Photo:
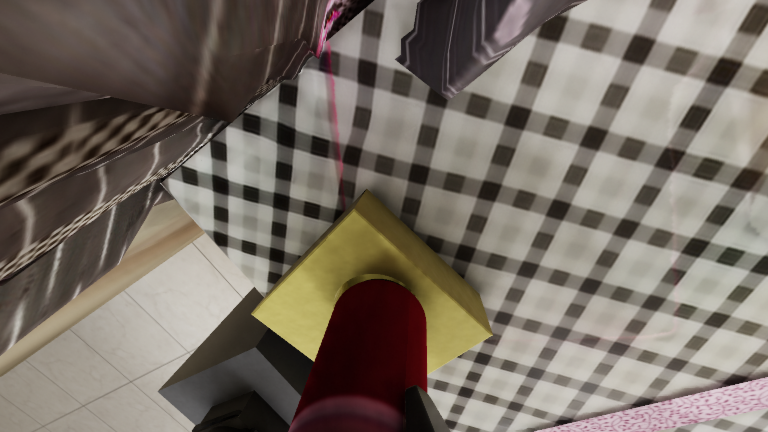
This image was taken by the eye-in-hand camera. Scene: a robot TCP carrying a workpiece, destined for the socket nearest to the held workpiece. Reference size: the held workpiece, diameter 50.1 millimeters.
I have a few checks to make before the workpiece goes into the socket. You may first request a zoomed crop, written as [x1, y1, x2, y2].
[220, 132, 520, 432]
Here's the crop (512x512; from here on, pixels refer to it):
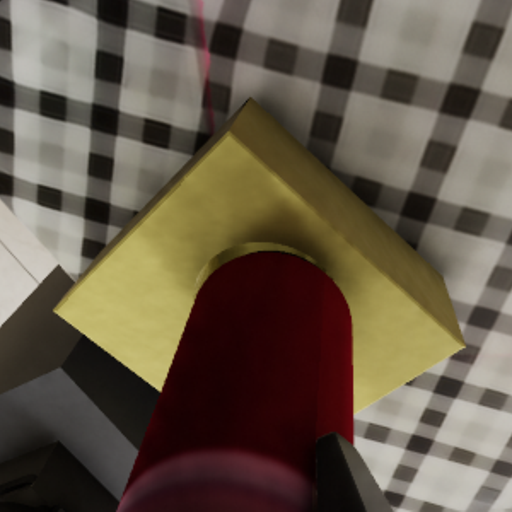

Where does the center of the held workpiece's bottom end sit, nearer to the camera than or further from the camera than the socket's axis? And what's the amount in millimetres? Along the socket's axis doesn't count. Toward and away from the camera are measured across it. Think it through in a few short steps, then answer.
Leading end at (273,311), socket at (266,306)
Gap along the axis ≈ 4.4 mm
Pushed straight in, it lands at (275,302)
Its miss has a component of 5.6 px nearer to the camera
Scale that way ≈ 2.36 px/mm
Offset = 5.6 / 2.36 = 2.4 mm
Answer: Nearer, 2.4 mm

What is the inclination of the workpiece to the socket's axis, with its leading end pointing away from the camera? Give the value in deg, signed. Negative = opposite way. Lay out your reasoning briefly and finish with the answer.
Leading end at (273,311)
50 mm back along its center line: (251,440)
If it were straight, that would be at (245,463)
The difference has a component of 22.1 px nearer to the camera
At about 2.99 px/mm, that's 22.1 / 2.99 = 7.4 mm
Its tail end leans asin(7.4 / 50) = 9° that way, so its leading end points further from the camera
Answer: 9
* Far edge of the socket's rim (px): (256,361)
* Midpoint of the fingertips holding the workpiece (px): (232,482)
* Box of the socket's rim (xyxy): [193, 242, 342, 363]
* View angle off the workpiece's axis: 33°
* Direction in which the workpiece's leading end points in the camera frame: [0.09, -0.22, 0.97]
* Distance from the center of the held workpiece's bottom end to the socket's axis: 3.4 mm
